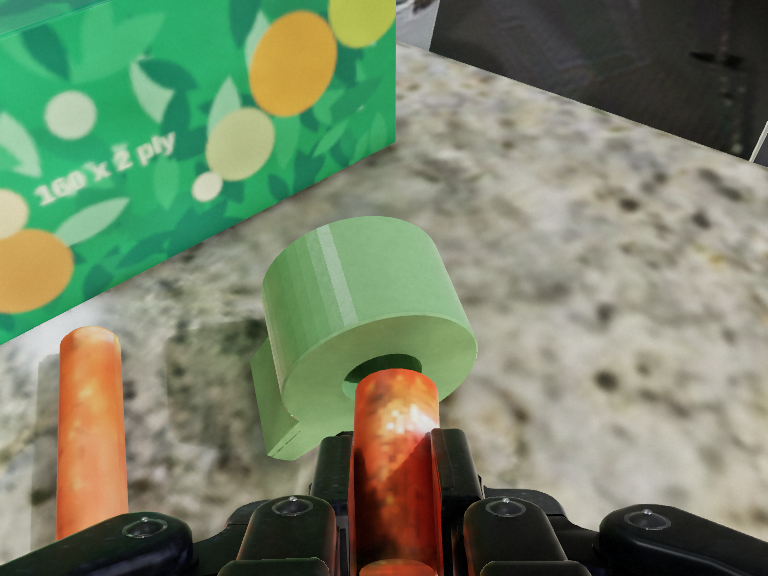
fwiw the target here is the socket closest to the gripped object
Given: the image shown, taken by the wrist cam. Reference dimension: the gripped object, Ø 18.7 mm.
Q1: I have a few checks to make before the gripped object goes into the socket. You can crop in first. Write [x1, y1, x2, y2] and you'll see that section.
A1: [200, 136, 640, 576]
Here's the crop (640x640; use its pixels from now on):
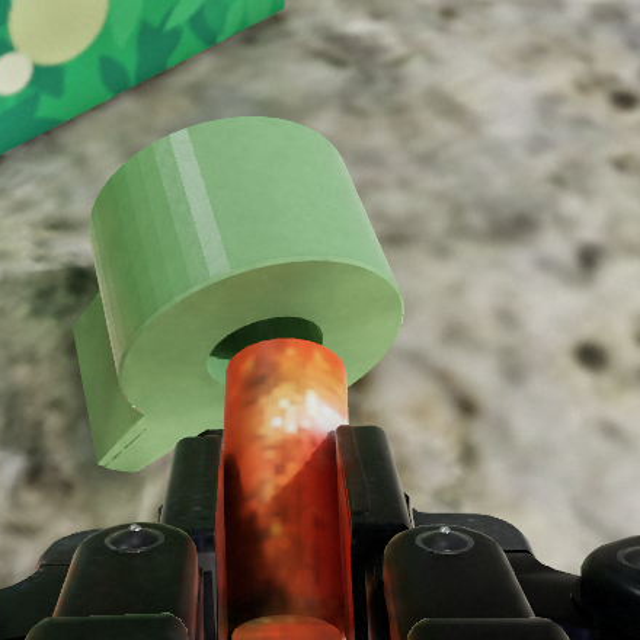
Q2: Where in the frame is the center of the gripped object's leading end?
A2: [285, 376]
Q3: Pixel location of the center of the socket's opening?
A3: [265, 352]
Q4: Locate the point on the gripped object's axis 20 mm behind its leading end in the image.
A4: [286, 491]
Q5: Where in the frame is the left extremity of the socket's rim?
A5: [207, 371]
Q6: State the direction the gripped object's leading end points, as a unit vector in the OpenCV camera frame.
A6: [0.01, -0.71, 0.71]
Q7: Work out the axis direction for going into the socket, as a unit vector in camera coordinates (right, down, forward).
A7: [-0.26, -0.75, 0.61]
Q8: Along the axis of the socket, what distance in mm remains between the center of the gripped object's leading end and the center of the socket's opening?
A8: 13 mm
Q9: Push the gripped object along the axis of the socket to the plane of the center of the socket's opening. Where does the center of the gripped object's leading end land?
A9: [264, 310]
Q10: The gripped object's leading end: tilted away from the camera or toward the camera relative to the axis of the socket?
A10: away
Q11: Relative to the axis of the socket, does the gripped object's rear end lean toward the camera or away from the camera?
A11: toward
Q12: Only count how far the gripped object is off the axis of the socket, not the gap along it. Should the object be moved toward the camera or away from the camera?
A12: away from the camera
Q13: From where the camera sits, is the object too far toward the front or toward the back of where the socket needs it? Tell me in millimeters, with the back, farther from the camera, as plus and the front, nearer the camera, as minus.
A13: -13 mm
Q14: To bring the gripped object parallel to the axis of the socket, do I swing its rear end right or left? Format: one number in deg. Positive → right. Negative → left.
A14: 15
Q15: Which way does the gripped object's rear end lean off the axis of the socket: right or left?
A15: left
